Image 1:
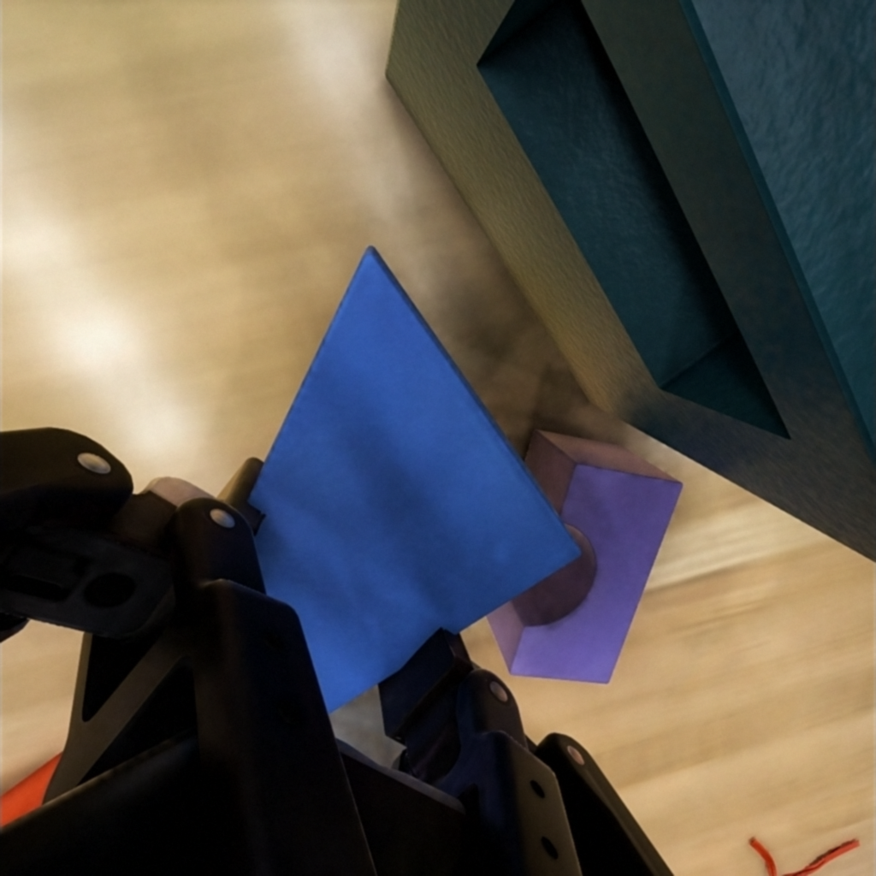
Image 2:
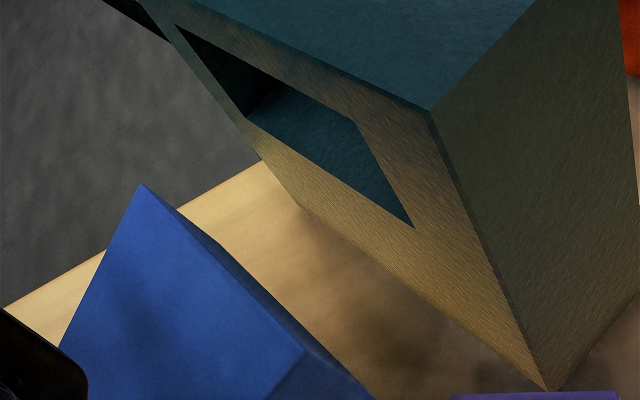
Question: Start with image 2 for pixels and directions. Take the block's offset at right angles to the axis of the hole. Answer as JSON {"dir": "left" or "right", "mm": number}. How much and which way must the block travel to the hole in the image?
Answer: {"dir": "left", "mm": 23}
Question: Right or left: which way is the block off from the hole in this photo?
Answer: It's off to the right.
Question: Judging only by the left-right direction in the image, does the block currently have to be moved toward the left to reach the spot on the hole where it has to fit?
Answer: Yes
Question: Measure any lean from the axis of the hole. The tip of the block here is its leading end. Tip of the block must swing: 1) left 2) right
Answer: 2
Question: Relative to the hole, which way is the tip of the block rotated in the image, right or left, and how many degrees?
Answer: Left, 3 degrees
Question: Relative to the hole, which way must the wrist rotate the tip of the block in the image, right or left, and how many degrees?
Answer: Right, 3 degrees
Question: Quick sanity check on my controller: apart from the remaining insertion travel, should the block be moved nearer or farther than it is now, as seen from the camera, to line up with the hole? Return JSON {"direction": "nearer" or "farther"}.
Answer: {"direction": "nearer"}
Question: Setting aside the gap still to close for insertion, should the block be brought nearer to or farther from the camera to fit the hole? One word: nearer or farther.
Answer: nearer
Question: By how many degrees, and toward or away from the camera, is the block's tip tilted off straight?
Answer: 4 degrees, toward the camera.
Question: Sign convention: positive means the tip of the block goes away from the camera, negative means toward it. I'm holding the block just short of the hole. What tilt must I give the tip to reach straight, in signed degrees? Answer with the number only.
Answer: 4
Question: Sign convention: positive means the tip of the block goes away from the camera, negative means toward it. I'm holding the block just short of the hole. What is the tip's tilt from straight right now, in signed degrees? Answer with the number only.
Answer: -4
